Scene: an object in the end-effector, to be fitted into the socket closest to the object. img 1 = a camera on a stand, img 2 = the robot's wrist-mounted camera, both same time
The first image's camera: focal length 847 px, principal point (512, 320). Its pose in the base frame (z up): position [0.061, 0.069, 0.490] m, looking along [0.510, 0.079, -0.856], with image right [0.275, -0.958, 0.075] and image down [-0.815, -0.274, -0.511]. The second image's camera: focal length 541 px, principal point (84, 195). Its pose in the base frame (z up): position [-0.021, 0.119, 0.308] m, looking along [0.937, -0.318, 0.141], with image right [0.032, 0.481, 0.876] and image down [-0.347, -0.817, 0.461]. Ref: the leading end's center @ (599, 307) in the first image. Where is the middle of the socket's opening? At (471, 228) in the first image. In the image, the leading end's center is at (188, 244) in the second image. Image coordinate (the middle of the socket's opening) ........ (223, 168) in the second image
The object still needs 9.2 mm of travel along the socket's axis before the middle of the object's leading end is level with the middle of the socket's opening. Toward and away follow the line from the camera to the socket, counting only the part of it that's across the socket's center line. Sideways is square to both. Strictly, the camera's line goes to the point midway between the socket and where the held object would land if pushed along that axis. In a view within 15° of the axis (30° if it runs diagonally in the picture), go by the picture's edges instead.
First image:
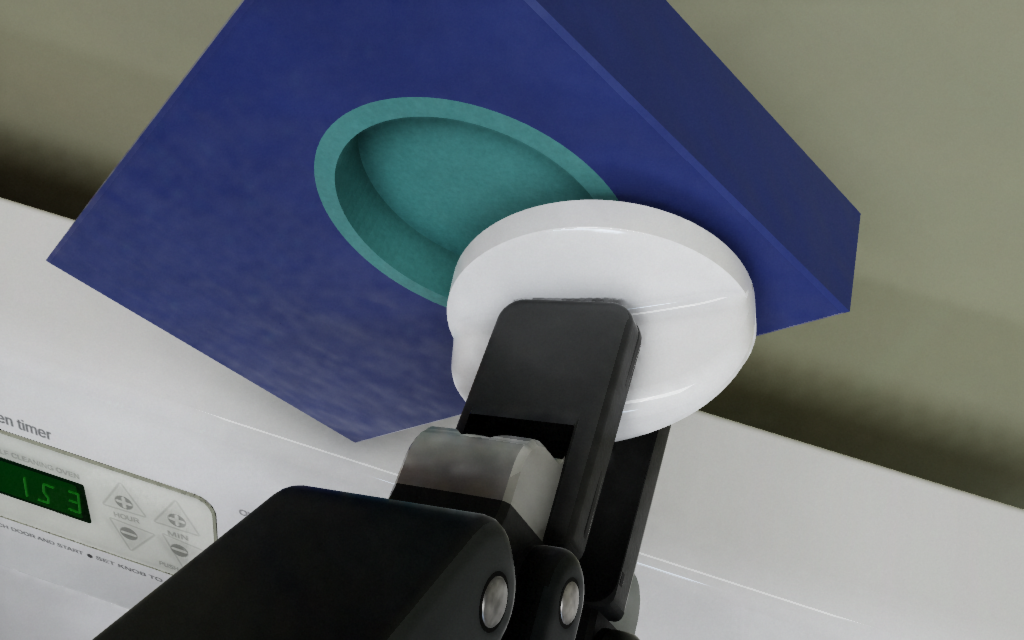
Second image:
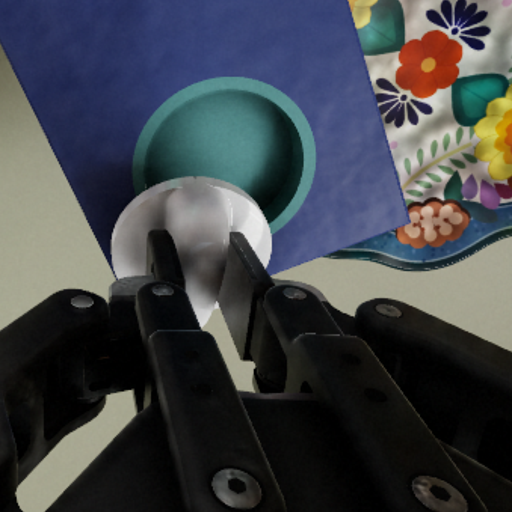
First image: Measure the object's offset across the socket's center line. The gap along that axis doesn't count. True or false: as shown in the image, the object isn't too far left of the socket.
True
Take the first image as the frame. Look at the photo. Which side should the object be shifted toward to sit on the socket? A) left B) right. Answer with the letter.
A
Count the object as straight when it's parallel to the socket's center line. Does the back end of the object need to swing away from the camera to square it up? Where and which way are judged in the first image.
Yes
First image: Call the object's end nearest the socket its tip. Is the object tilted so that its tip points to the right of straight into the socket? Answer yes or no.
no
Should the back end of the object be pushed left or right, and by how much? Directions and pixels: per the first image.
Left, 8.3°
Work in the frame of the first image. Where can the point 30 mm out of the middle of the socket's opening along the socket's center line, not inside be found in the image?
(412, 369)
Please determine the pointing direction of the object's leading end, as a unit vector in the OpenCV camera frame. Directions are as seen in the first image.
[0.13, -0.79, 0.60]
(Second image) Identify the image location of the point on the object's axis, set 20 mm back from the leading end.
(198, 283)
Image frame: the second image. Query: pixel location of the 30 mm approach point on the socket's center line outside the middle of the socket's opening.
(247, 199)
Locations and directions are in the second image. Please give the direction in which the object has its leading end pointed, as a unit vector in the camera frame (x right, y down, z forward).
[0.01, -0.50, 0.87]
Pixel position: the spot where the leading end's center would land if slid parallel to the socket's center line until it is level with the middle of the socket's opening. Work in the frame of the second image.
(184, 233)
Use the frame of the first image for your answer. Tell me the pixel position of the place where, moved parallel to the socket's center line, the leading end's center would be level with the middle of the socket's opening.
(612, 265)
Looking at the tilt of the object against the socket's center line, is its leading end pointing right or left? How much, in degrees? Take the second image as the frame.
right, 4.7°
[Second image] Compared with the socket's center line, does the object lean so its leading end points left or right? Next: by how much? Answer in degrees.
right, 4.7°
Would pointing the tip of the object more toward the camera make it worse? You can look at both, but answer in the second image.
Yes
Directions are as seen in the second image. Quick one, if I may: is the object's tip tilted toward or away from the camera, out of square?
Toward
